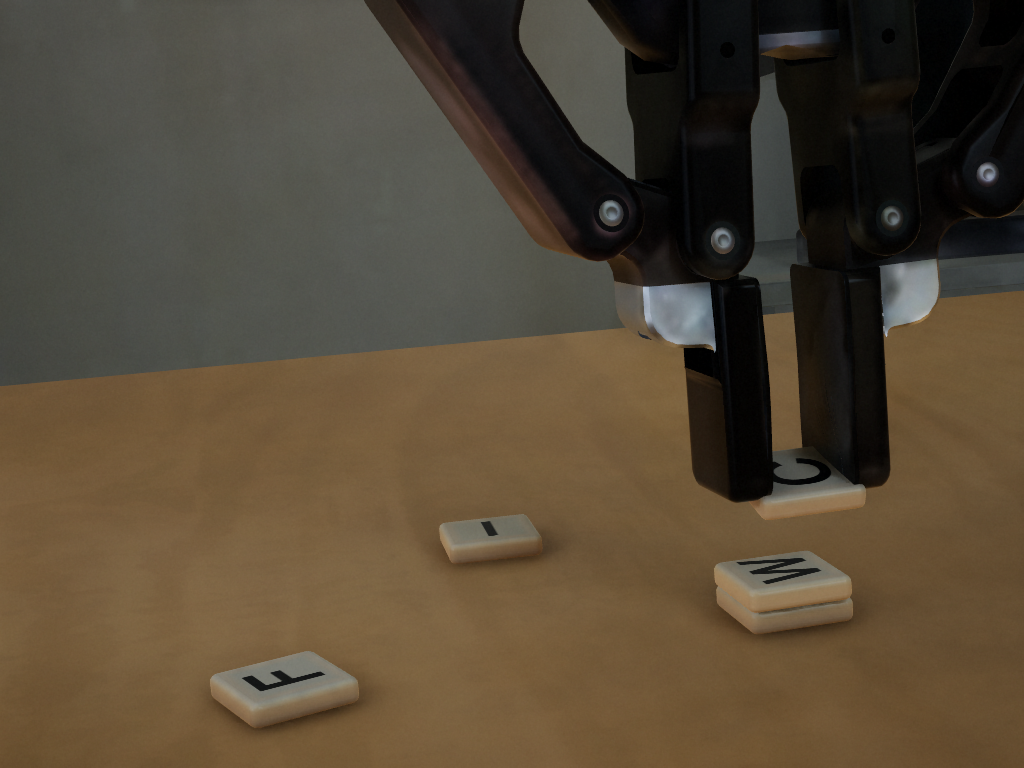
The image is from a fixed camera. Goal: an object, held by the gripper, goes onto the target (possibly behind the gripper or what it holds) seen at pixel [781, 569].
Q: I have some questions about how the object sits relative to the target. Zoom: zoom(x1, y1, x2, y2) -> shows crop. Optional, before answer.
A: zoom(660, 330, 980, 650)
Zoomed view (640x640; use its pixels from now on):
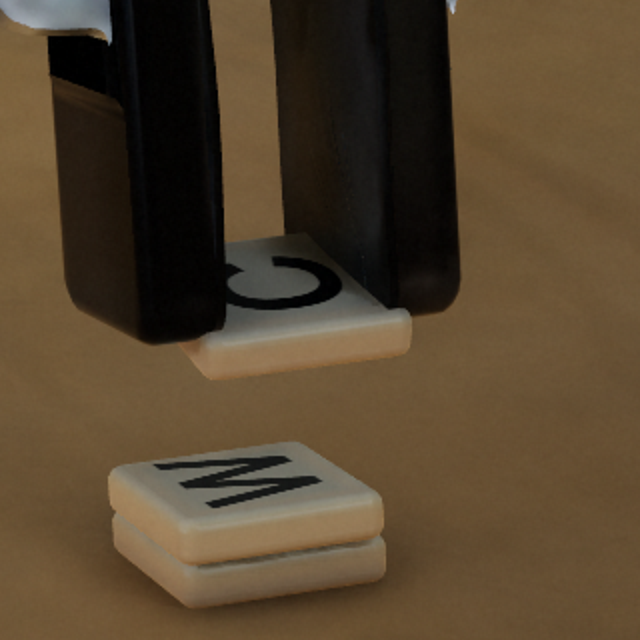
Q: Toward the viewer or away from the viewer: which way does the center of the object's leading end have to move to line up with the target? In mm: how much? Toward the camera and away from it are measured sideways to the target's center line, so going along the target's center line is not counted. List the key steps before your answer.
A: Bottom at (269, 325), target at (242, 478)
Gap along the axis ≈ 13.4 mm
Pushed straight on, it lands at (275, 474)
Its miss has a component of 3.4 px away from the viewer
Scale that way ≈ 3.42 px/mm
Offset = 3.4 / 3.42 = 1.0 mm
So: 1.0 mm toward
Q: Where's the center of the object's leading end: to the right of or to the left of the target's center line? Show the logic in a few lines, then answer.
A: Bottom at (269, 325), target at (242, 478)
Gap along the axis ≈ 13.4 mm
Pushed straight on, it lands at (275, 474)
Its miss has a component of 33.7 px to the right
Scale that way ≈ 11.62 px/mm
Offset = 33.7 / 11.62 = 2.9 mm
So: right
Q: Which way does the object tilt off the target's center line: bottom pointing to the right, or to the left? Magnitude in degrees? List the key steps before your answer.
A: Bottom at (269, 325)
10 mm back along its center line: (273, 219)
If it were straight, that would be at (264, 212)
The difference has a component of 8.5 px to the right
At about 11.82 px/mm, that's 8.5 / 11.82 = 0.7 mm
Its back end leans asin(0.7 / 10) = 4° that way, so its bottom points to the left
So: 4° left
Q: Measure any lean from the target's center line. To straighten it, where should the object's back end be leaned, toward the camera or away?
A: It should be leaned away from the camera.
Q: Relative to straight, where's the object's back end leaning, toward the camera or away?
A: It's leaning toward the camera.
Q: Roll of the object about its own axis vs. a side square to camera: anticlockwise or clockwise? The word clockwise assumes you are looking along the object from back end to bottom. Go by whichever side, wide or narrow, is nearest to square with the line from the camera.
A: anticlockwise
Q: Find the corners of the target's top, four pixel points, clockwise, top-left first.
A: (102, 464), (300, 436), (388, 492), (180, 523)
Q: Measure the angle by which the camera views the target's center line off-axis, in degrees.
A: 73
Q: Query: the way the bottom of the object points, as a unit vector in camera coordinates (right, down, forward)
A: [0.02, 0.92, 0.39]
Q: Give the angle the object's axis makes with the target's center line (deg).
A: 12
